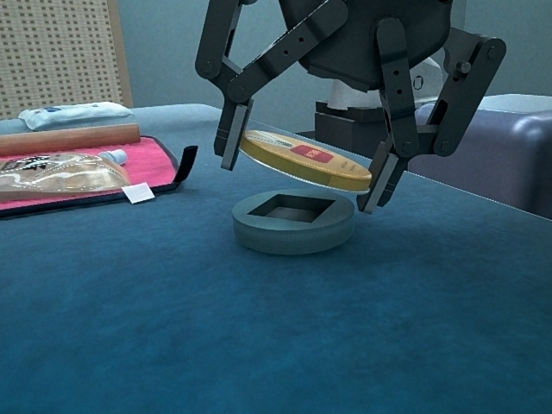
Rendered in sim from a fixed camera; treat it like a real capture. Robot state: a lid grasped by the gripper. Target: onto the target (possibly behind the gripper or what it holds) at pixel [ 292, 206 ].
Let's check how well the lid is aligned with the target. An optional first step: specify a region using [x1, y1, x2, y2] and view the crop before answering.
[170, 30, 480, 340]
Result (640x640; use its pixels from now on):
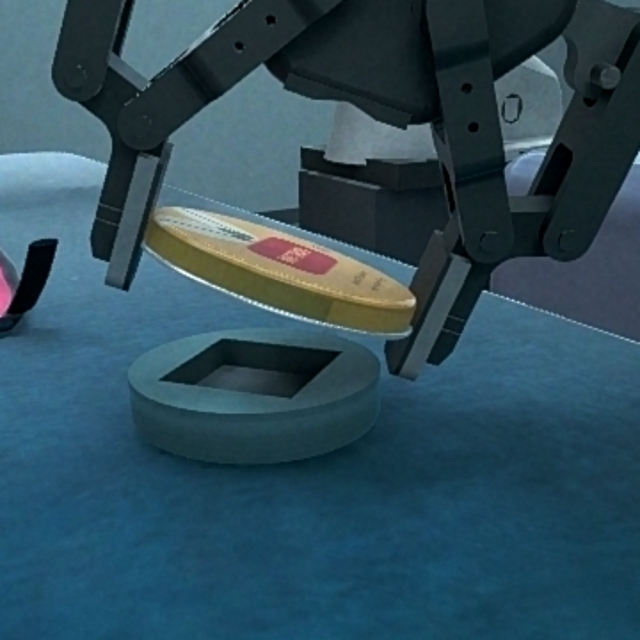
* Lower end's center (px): (275, 283)
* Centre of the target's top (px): (253, 365)
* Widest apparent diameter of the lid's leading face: 287 px
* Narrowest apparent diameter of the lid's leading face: 53 px
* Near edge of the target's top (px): (253, 414)
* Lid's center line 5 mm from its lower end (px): (281, 266)
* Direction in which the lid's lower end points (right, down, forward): [-0.31, 0.91, 0.29]
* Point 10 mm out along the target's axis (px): (252, 332)
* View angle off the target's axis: 71°
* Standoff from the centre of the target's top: 2.68 cm
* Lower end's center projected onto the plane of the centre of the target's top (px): (277, 375)
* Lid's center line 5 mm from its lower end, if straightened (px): (274, 265)
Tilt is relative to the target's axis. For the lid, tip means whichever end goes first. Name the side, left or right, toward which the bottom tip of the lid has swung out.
left
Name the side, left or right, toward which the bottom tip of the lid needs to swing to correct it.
right
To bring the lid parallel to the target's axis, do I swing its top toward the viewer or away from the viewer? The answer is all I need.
Toward
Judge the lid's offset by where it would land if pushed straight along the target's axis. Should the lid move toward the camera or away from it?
away
